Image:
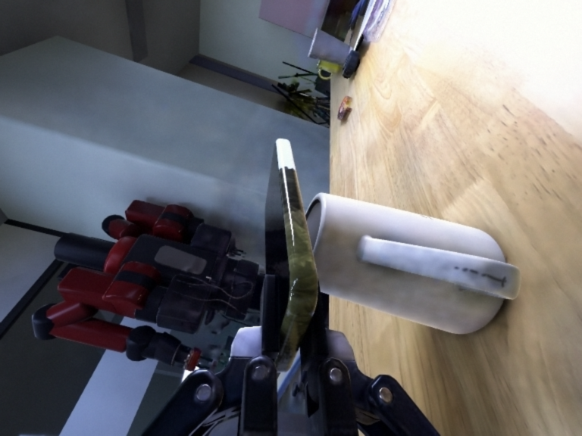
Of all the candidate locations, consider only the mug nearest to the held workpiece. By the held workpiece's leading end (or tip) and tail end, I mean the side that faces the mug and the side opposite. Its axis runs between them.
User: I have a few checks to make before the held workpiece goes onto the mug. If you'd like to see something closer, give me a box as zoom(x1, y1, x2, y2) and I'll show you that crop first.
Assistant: zoom(170, 70, 470, 370)
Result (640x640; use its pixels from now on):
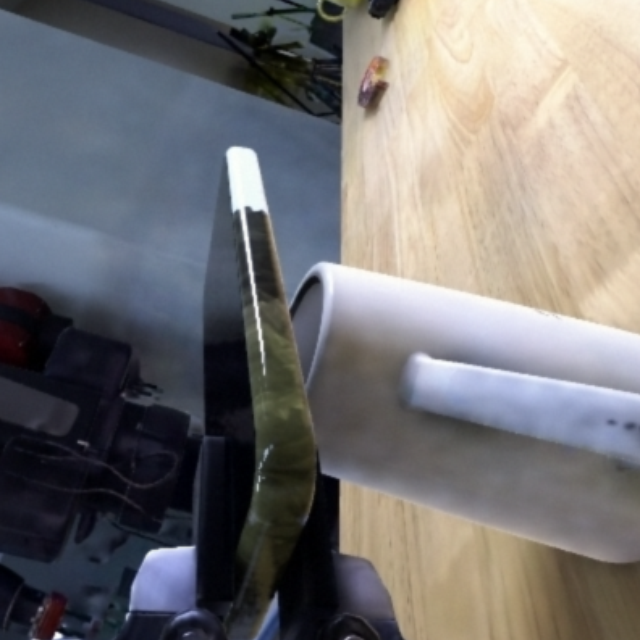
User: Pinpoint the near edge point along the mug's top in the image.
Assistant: (315, 363)
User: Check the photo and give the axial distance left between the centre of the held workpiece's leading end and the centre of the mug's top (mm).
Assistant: 15
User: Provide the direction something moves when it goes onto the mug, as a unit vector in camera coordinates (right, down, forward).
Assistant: [0.95, 0.27, 0.14]
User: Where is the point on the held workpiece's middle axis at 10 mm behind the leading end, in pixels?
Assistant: (225, 343)
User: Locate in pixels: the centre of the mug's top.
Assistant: (290, 356)
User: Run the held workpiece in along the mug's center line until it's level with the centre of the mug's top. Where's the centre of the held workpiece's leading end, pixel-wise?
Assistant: (303, 358)
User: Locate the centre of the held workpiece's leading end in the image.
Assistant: (257, 346)
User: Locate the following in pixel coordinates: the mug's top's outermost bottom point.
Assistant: (264, 453)
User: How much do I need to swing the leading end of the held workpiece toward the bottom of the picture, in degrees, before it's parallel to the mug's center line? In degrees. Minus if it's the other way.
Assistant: 11
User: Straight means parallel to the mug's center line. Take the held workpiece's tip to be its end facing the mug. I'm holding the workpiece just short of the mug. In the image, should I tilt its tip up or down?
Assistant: Down
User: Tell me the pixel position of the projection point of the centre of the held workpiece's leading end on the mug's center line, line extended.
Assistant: (249, 344)
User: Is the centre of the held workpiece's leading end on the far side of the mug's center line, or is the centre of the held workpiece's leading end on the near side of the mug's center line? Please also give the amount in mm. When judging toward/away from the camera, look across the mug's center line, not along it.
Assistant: Can't tell exactly from this view: probably between 26 mm to the near side and 15 mm to the near side. A closer look or another angle would help.
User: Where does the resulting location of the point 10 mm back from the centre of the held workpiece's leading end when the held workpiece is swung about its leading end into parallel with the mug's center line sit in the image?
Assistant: (226, 337)
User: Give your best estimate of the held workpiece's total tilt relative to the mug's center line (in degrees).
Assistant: 11
